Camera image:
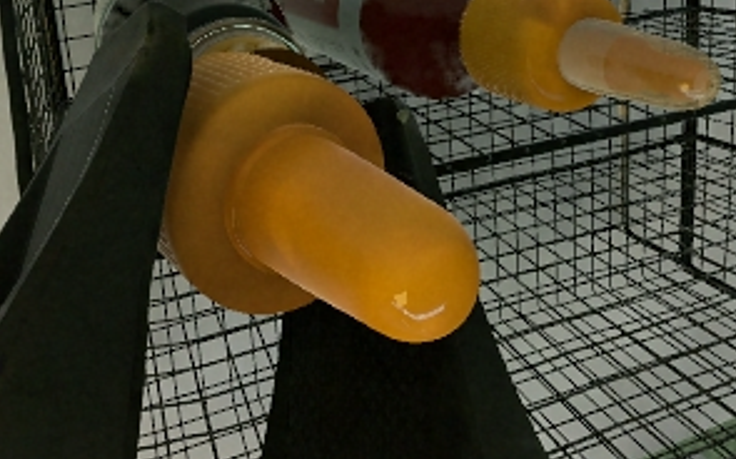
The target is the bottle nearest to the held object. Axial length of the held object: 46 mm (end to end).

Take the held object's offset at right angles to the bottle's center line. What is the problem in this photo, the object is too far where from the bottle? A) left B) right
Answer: A
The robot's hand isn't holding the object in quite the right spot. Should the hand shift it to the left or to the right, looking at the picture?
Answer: It should shift it to the right.
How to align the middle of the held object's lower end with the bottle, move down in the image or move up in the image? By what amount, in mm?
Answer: 2.0 mm up
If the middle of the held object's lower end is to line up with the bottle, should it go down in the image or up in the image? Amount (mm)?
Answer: 2.0 mm up
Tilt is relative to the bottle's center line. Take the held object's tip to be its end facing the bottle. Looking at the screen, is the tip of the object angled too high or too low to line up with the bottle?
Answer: Too low
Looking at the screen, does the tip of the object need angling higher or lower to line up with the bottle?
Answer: Higher
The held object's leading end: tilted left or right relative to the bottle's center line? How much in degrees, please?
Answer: 9° left
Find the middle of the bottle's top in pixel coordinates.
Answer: (269, 120)
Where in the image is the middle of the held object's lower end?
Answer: (225, 157)
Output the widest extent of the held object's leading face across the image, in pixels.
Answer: 219
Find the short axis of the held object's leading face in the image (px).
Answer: 190
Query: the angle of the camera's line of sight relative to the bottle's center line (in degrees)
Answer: 25
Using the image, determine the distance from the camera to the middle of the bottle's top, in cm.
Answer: 10.0 cm
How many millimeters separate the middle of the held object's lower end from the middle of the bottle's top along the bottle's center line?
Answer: 9.5 mm
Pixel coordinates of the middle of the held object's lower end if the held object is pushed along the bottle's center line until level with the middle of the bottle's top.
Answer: (212, 137)
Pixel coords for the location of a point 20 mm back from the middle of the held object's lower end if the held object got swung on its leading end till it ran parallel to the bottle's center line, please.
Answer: (264, 216)
